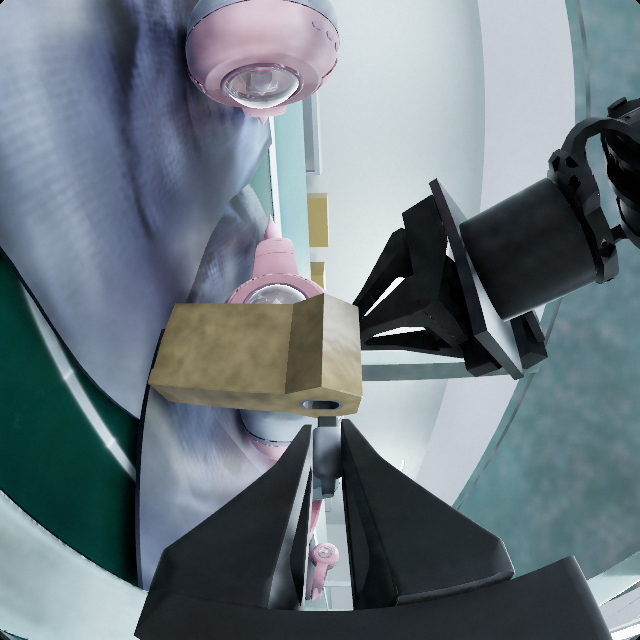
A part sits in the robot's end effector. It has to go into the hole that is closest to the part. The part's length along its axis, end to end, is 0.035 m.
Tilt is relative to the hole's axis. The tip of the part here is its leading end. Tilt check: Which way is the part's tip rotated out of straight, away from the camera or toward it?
The tip is rotated 18° away from the camera.
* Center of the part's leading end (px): [327, 418]
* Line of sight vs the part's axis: 53°
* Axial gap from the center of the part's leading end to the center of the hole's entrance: 6 mm
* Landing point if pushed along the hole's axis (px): [328, 405]
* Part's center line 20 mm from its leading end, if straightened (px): [326, 465]
